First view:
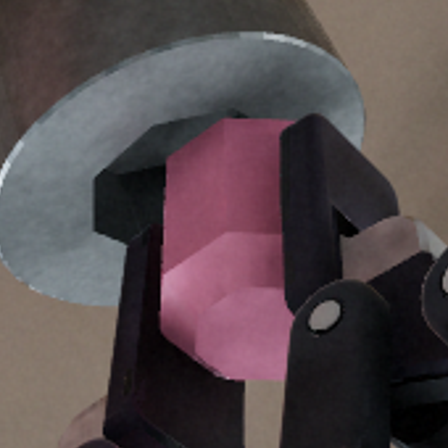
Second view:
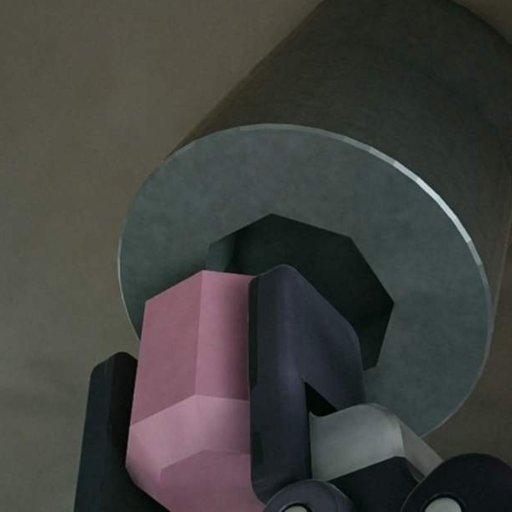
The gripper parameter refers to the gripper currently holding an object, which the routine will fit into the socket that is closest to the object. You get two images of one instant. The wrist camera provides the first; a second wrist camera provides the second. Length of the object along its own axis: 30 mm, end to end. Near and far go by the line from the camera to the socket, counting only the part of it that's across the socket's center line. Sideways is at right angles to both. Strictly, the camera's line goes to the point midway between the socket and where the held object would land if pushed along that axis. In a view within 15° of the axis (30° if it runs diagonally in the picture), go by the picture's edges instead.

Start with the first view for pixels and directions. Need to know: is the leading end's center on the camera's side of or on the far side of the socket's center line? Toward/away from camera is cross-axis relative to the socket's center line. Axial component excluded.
camera's side

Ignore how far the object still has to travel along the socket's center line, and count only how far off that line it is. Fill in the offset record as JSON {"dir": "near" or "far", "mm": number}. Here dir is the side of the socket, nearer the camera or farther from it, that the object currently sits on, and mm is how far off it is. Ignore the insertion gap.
{"dir": "near", "mm": 2}

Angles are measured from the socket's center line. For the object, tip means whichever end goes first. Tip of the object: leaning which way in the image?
Right

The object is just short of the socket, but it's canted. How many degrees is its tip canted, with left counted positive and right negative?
-15°

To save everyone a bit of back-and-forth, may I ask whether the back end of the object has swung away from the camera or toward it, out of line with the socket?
Toward

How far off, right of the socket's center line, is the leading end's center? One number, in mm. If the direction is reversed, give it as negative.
9

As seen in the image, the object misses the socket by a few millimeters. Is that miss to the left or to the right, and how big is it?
To the right, 9 mm
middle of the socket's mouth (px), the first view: (188, 183)
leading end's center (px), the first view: (253, 187)
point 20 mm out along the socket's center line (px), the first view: (229, 281)
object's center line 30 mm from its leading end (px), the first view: (262, 335)
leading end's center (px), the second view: (227, 334)
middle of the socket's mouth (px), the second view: (292, 305)
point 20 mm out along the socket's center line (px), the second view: (256, 375)
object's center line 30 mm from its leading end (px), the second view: (222, 491)
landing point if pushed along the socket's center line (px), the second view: (241, 311)
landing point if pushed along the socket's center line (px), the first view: (238, 154)

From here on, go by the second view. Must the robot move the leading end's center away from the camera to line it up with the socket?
no

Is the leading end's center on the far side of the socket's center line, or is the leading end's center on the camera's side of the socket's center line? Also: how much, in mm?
far side, 6 mm
